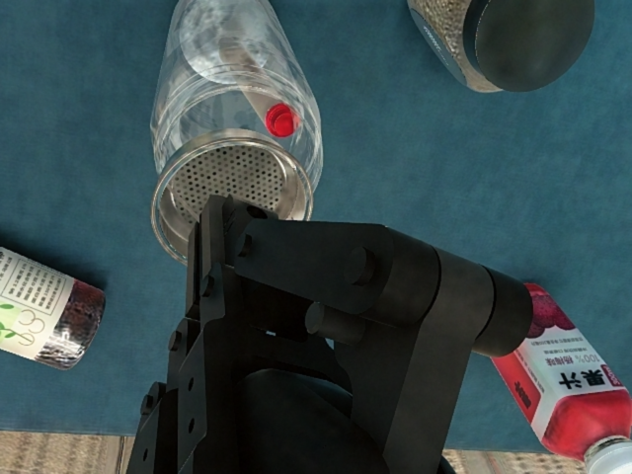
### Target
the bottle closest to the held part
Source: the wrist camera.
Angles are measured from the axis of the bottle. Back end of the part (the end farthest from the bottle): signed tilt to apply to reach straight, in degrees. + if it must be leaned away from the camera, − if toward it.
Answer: -4°
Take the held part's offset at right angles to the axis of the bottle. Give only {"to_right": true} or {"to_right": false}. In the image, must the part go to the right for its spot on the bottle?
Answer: {"to_right": true}
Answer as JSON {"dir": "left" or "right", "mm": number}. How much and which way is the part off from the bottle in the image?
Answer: {"dir": "left", "mm": 5.2}
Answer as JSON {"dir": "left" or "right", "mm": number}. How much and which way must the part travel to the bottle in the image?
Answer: {"dir": "right", "mm": 5.2}
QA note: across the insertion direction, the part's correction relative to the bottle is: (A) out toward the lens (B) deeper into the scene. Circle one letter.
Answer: A
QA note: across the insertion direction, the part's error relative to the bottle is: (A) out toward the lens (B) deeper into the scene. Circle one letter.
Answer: B
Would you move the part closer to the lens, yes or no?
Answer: Yes
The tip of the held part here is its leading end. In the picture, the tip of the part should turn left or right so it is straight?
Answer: right
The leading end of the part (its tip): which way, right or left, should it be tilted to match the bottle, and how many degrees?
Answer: Right, 6°
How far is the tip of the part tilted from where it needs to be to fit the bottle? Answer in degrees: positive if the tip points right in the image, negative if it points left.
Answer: -6°
